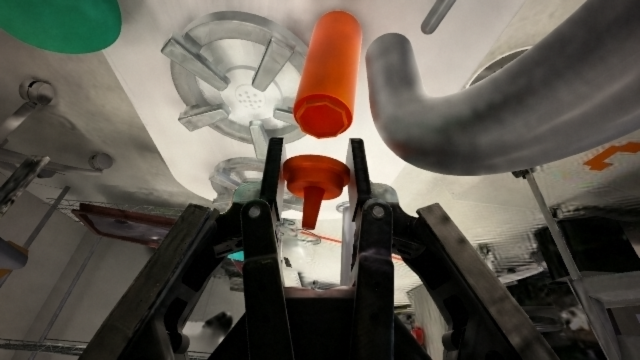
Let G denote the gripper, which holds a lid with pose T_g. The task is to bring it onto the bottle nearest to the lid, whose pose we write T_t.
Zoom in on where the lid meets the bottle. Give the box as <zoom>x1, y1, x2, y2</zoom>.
<zoom>200, 100, 420, 320</zoom>
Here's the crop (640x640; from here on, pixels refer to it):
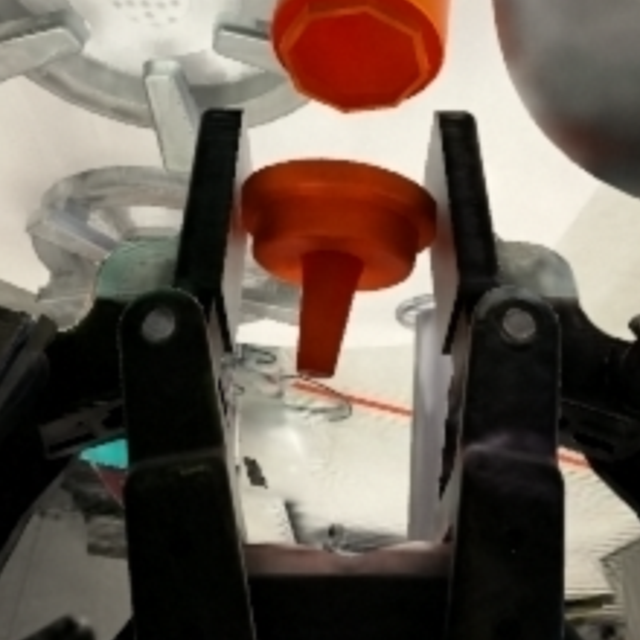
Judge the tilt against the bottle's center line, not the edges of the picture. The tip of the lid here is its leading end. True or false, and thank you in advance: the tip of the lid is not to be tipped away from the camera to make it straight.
False
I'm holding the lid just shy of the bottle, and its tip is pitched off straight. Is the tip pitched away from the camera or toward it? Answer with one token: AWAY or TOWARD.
TOWARD
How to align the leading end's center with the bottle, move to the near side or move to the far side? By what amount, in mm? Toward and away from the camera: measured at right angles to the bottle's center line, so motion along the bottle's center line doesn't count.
near side, 2.7 mm
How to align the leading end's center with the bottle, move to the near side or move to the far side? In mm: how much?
near side, 2.7 mm
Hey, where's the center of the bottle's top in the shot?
(353, 64)
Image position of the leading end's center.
(339, 203)
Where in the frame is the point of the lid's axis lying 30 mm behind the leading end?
(325, 370)
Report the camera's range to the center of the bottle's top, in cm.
15.6 cm
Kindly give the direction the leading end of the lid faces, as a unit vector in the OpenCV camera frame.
[0.07, -0.91, 0.40]
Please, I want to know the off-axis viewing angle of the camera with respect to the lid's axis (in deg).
64.0°
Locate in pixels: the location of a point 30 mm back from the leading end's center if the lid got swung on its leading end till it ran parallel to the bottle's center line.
(323, 360)
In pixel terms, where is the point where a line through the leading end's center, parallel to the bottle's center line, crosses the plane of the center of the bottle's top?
(352, 74)
